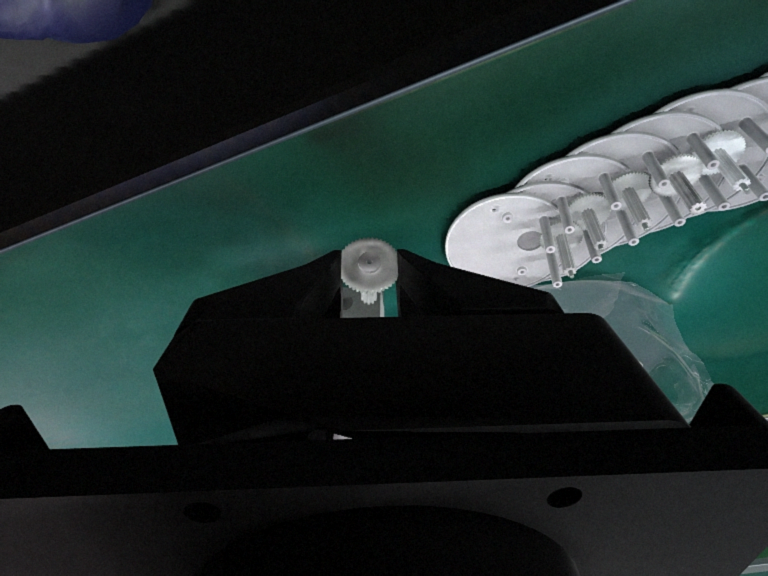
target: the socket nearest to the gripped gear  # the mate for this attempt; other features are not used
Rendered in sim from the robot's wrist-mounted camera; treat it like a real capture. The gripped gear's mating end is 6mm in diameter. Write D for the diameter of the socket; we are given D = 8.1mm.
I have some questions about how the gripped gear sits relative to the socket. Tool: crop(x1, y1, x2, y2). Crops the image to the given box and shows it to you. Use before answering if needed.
crop(290, 250, 450, 410)
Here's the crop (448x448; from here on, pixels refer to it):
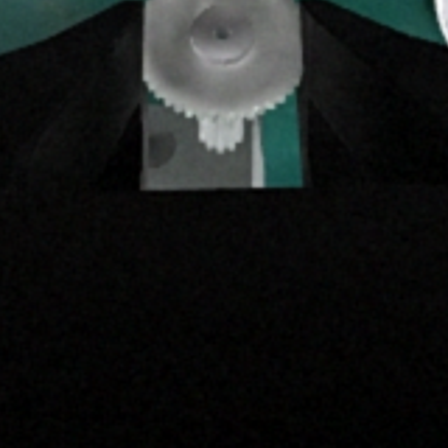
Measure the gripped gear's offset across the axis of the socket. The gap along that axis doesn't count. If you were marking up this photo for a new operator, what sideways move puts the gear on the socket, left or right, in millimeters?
Left, 11 mm
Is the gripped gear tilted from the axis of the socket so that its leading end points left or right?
Left
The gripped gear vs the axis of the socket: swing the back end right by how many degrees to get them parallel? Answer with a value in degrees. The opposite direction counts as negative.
-5
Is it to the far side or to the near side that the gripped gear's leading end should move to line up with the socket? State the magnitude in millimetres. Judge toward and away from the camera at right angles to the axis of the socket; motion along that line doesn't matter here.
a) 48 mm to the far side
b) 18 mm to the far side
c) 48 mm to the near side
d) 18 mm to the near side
b
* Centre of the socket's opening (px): (152, 146)
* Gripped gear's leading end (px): (221, 133)
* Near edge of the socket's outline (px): (157, 167)
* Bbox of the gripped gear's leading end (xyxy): [199, 114, 242, 153]
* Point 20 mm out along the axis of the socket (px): (135, 91)
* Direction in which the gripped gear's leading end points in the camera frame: [-0.04, 0.46, 0.89]
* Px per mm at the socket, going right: 5.9
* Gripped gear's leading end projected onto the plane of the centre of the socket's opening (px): (237, 225)
